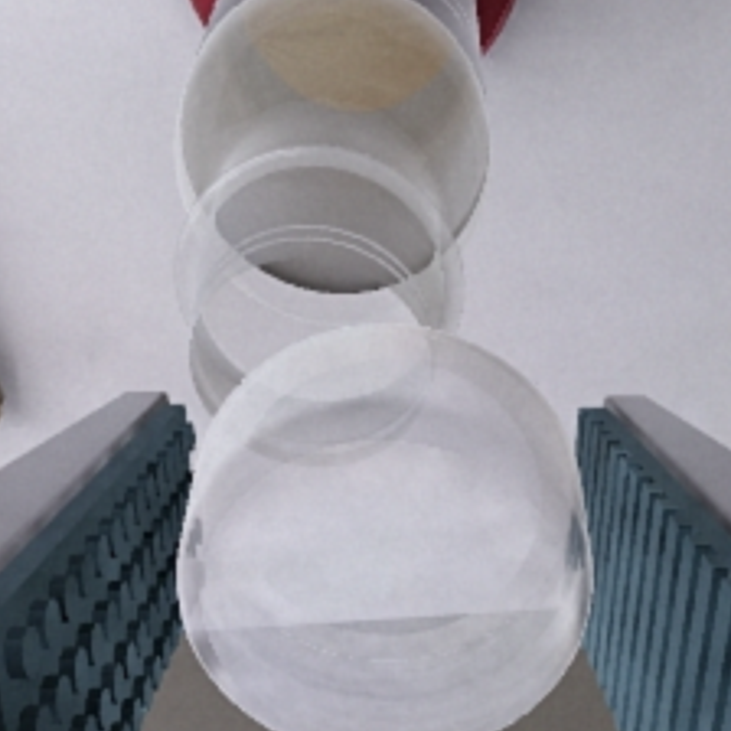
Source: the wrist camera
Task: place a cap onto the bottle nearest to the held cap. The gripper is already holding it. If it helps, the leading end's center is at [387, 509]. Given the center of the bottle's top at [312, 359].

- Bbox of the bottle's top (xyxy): [187, 241, 434, 456]
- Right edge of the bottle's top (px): [437, 370]
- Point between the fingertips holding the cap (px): [385, 504]
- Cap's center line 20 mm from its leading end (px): [384, 609]
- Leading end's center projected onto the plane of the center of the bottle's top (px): [391, 340]
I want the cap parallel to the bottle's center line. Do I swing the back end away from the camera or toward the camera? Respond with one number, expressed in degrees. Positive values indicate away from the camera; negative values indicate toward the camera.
14
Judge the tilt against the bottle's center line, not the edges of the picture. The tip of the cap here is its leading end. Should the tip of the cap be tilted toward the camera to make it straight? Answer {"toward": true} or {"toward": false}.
{"toward": true}
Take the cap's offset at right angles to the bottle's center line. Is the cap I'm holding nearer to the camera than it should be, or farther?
It's nearer than it should be.
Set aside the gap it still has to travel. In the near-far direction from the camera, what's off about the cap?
It's too near the camera.
